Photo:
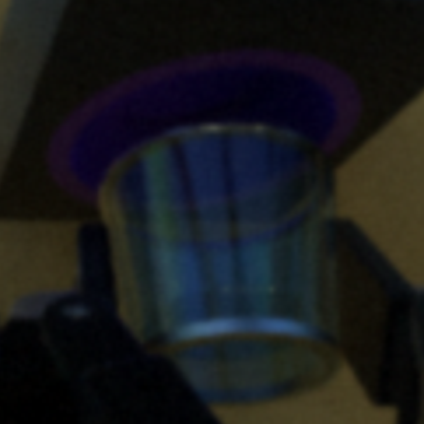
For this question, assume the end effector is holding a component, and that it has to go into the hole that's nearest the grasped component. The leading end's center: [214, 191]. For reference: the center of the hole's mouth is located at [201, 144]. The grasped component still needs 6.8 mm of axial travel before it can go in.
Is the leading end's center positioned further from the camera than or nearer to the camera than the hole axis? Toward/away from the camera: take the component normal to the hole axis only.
Further
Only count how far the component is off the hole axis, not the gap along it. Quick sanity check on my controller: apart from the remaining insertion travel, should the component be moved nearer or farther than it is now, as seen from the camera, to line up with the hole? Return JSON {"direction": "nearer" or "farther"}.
{"direction": "nearer"}
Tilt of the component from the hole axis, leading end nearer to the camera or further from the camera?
Further
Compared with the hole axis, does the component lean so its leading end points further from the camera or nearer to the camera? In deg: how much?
Further, 8°
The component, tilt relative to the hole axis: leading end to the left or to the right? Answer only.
Right
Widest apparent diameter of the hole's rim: 271 px
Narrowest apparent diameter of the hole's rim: 127 px
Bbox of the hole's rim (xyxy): [70, 66, 336, 203]
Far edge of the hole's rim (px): [213, 197]
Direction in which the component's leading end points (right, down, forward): [0.00, -0.82, 0.57]
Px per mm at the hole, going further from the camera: 2.3
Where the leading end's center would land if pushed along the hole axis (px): [208, 163]
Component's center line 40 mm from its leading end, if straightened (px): [256, 379]
